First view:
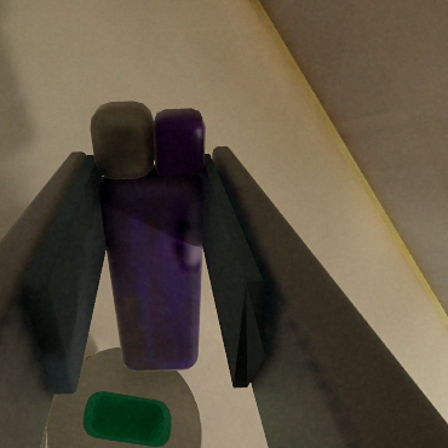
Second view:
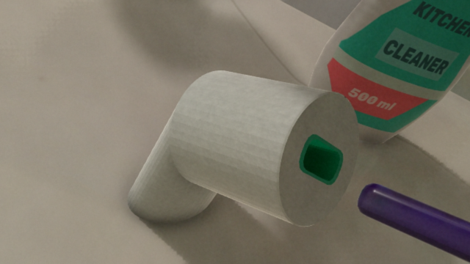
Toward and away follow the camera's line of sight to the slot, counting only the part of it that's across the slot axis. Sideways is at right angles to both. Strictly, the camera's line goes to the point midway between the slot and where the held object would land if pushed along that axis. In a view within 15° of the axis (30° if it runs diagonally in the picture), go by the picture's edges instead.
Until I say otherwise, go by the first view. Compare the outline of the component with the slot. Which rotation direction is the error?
Counterclockwise
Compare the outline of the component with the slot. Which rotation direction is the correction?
Clockwise
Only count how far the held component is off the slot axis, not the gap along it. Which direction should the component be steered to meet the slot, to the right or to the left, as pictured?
It should be steered to the left.
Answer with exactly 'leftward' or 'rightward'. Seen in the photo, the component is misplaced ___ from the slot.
rightward
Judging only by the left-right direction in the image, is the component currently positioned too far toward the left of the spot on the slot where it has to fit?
No
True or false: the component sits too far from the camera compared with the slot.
True
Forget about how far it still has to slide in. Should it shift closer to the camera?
Yes
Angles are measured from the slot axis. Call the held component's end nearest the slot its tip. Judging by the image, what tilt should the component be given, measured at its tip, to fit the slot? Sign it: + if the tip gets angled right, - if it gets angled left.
-16°
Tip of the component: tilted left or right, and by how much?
Right by 16°
